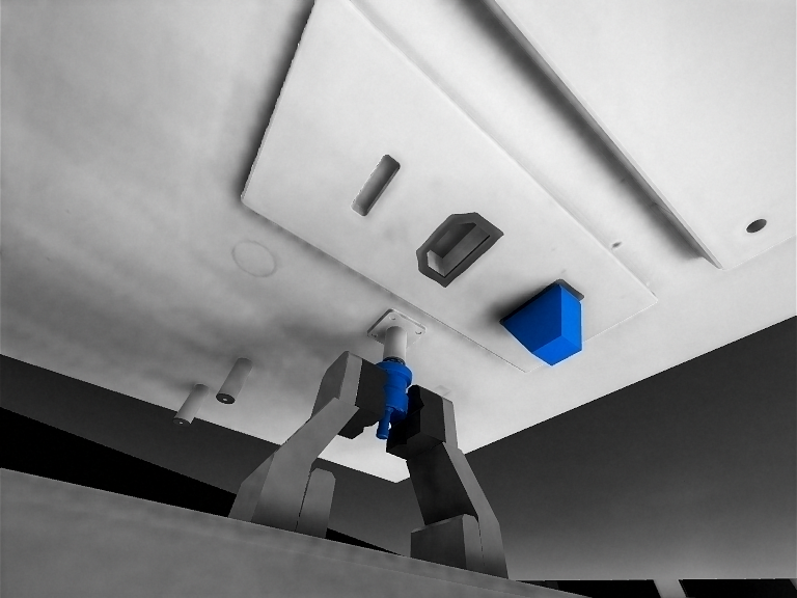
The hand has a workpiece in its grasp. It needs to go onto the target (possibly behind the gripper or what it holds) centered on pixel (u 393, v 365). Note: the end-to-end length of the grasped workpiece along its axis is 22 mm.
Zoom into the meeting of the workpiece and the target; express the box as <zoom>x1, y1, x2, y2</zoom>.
<zoom>310, 340, 440, 470</zoom>
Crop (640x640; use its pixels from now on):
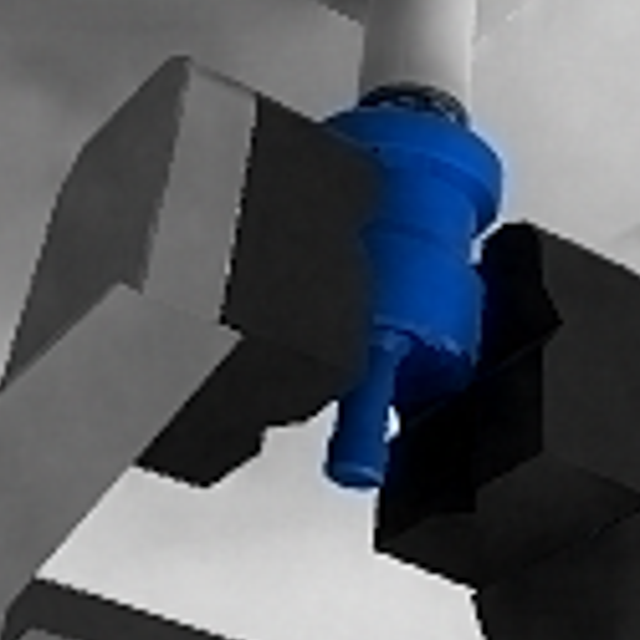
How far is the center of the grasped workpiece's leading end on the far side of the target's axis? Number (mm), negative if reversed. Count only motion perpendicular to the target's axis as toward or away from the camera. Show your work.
Leading end at [401, 159], target at [410, 125]
Gap along the axis ≈ 3.1 mm
Pushed straight on, it lands at [404, 124]
Its miss has a component of 1.0 px towards the camera
Scale that way ≈ 8.36 px/mm
Offset = 1.0 / 8.36 = 0.1 mm
Answer: -0.1
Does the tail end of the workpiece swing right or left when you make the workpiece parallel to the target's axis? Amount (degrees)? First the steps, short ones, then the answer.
Leading end at [401, 159]
20 mm back along its center line: [358, 445]
If it were straight, that would be at [375, 435]
The difference has a component of 16.6 px left
At about 16.45 px/mm, that's 16.6 / 16.45 = 1.0 mm
Its tail end leans asin(1.0 / 20) = 3° that way, so its leading end points right
Answer: Right, 3°
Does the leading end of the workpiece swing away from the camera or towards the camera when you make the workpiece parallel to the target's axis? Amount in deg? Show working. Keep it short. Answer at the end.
If it were straight, the workpiece would be seen about 55° from end-on
It's seen about 60° from end-on
Its tail end leans 60 - 55 = 5° away from the camera, so its leading end points towards the camera
Answer: Away, 5°
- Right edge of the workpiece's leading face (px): [504, 173]
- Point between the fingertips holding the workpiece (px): [392, 205]
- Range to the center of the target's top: 10.9 cm
